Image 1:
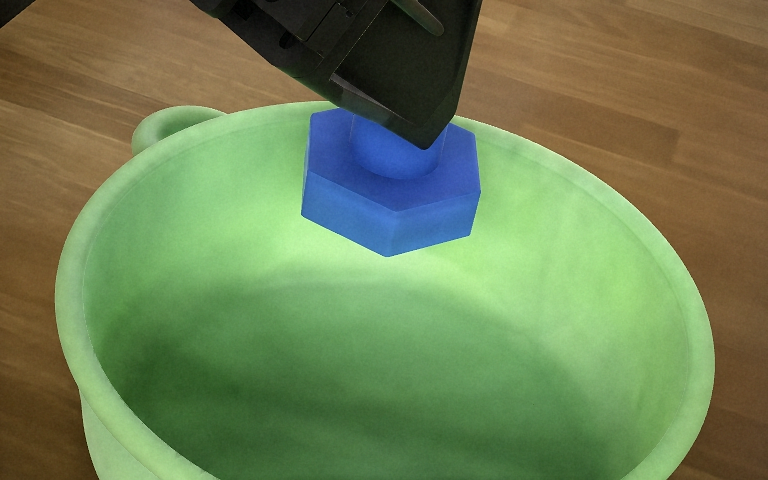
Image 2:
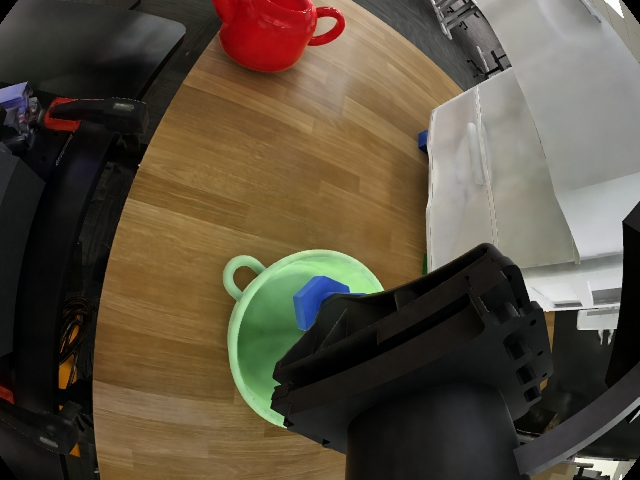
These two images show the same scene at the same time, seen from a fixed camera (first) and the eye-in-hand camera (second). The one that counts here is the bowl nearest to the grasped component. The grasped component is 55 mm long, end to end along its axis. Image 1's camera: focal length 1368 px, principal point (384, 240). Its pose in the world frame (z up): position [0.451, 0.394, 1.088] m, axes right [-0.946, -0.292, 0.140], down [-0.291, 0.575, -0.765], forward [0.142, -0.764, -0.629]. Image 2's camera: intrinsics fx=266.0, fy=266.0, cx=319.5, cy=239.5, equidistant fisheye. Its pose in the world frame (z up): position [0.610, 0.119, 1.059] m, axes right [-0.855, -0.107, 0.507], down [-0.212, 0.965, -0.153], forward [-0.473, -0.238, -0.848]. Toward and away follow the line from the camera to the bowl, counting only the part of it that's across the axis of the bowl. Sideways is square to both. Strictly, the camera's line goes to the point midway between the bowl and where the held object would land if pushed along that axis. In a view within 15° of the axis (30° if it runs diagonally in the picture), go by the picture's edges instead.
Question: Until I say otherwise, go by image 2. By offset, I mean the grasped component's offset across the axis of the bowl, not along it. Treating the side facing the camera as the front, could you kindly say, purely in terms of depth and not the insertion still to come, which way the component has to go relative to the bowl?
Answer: Toward the back
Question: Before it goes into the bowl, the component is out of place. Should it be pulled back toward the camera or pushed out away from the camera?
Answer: Pushed out
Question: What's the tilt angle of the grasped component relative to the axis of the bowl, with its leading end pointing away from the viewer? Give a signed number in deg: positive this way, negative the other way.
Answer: -1
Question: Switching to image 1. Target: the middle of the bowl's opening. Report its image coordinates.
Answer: (390, 283)
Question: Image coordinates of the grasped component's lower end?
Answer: (385, 196)
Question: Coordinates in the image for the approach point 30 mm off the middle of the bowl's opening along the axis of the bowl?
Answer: (409, 183)
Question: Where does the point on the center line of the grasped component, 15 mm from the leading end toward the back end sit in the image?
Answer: (394, 149)
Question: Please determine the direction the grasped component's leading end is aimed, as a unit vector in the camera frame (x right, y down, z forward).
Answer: [-0.15, 0.76, 0.63]
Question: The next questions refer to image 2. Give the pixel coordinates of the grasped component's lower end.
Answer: (319, 306)
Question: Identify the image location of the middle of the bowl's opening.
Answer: (326, 345)
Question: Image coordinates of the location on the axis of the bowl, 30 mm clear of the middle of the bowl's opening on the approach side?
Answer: (348, 352)
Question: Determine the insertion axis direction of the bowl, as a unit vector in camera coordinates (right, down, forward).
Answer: [-0.51, 0.15, 0.85]
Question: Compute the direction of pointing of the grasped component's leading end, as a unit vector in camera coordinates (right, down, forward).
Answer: [-0.52, 0.15, 0.84]
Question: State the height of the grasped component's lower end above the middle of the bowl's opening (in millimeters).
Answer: 0.7 mm
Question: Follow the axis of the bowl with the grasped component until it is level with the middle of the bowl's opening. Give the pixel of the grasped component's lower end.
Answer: (318, 306)
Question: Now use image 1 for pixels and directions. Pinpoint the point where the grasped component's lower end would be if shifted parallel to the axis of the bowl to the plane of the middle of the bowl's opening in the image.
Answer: (385, 198)
